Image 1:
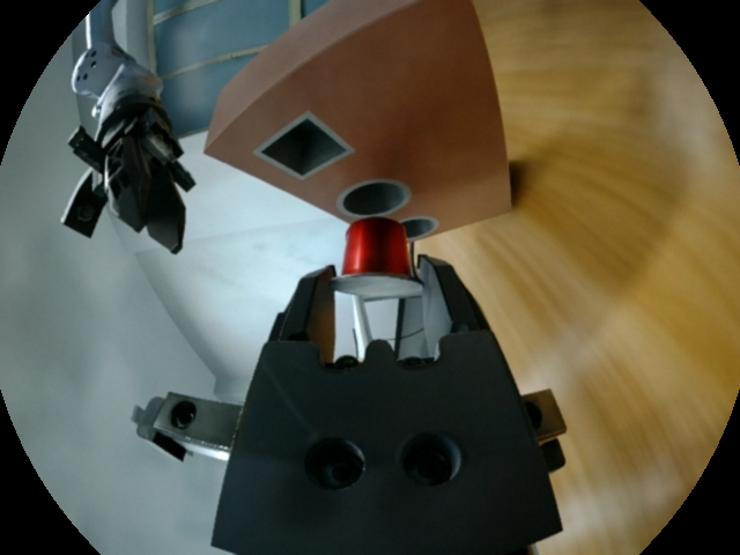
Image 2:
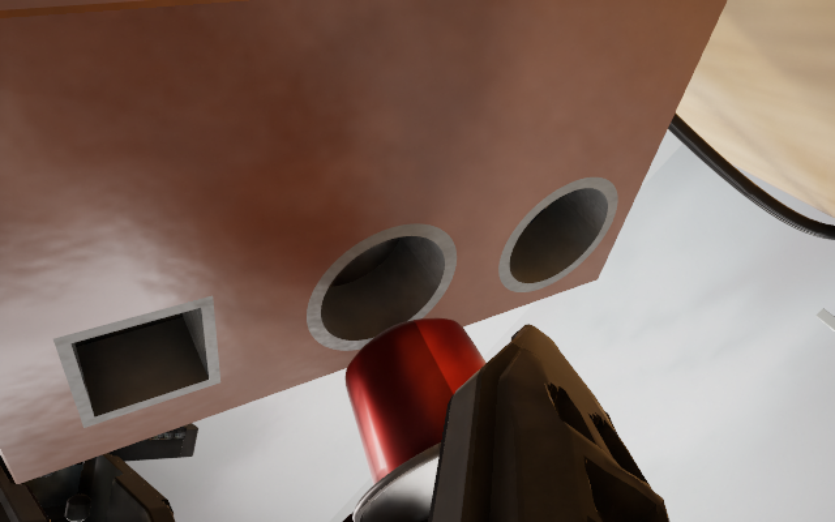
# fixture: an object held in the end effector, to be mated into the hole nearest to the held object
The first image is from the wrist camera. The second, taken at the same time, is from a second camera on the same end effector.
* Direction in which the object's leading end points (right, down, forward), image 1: [0.02, -0.97, 0.24]
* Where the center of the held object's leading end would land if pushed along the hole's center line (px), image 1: (372, 195)
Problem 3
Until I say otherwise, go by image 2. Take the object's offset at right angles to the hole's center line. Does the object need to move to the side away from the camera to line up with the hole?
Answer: Yes
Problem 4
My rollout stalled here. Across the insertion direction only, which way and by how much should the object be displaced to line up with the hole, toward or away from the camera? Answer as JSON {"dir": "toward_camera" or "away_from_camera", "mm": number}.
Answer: {"dir": "away_from_camera", "mm": 3.4}
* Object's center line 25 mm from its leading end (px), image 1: (376, 280)
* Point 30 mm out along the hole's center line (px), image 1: (385, 263)
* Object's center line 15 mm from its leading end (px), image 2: (429, 409)
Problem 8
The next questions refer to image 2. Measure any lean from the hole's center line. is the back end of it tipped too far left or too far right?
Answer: left
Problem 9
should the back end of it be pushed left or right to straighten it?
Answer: right
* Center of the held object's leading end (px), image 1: (376, 221)
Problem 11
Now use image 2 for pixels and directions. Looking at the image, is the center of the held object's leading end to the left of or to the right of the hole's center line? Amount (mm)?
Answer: Left, 3.3 mm
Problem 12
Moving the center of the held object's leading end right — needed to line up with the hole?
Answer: Yes
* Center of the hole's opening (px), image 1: (374, 200)
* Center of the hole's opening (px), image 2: (385, 290)
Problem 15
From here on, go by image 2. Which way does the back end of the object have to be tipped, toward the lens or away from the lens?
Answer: Toward the lens
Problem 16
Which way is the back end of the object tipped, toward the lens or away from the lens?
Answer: Away from the lens
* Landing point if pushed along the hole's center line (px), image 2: (366, 291)
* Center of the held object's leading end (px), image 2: (397, 338)
